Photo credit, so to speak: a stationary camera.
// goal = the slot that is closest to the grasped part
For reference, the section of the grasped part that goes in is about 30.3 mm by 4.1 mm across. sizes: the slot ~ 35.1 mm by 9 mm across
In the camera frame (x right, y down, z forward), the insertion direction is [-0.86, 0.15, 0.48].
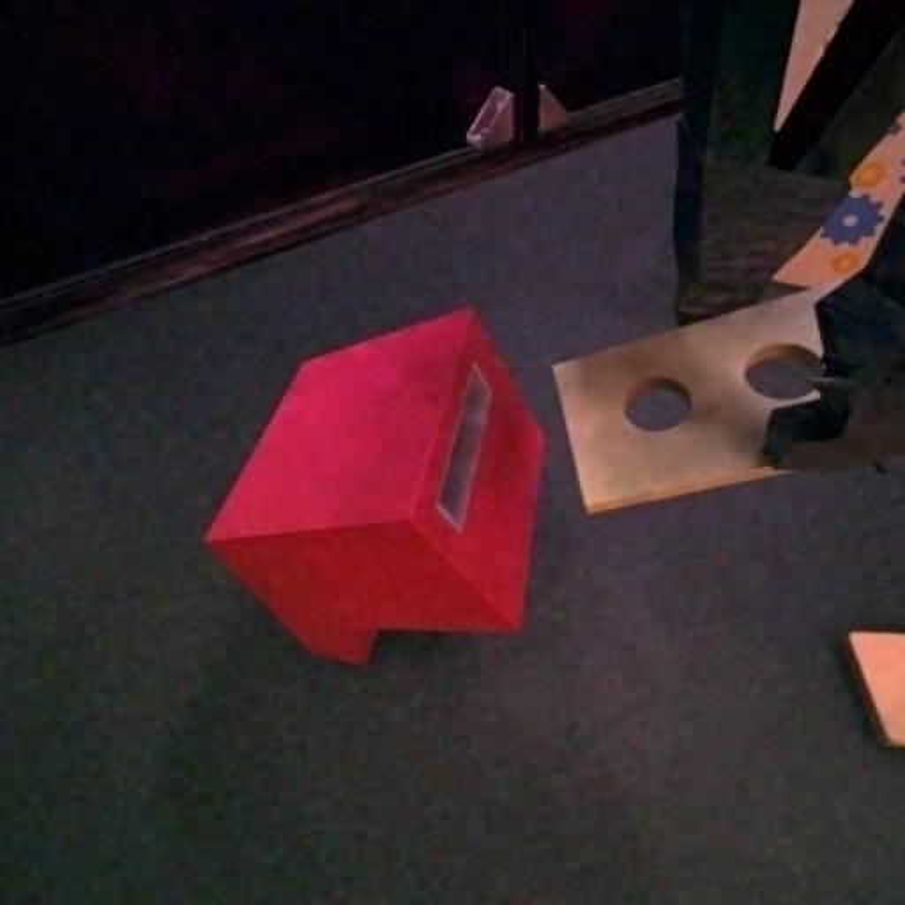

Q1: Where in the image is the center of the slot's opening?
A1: (467, 441)
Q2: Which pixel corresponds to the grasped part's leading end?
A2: (568, 435)
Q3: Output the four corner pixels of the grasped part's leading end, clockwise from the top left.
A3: (551, 365), (555, 377), (587, 514), (584, 506)
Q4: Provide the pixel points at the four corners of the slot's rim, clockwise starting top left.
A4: (473, 366), (490, 394), (461, 527), (438, 501)
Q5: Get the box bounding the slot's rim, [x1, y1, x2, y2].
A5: [438, 366, 490, 527]
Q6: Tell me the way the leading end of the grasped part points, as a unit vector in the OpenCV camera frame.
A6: [-0.93, 0.24, 0.26]
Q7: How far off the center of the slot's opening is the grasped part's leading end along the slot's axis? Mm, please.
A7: 21 mm
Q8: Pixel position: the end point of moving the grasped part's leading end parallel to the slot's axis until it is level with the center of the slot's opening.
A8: (470, 452)
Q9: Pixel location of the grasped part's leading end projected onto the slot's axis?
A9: (565, 423)
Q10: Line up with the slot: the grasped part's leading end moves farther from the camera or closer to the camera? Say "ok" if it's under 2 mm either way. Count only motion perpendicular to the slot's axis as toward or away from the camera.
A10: ok
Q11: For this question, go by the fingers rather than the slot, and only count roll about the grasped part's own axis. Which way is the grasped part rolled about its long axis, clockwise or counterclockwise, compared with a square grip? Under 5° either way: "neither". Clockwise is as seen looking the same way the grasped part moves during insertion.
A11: Counterclockwise
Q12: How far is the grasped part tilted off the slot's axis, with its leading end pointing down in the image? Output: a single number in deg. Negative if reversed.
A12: 4
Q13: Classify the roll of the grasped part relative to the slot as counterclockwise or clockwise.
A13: Counterclockwise
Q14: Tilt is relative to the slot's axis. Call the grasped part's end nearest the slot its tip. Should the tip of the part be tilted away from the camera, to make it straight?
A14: Yes
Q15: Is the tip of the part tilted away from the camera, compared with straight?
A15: No
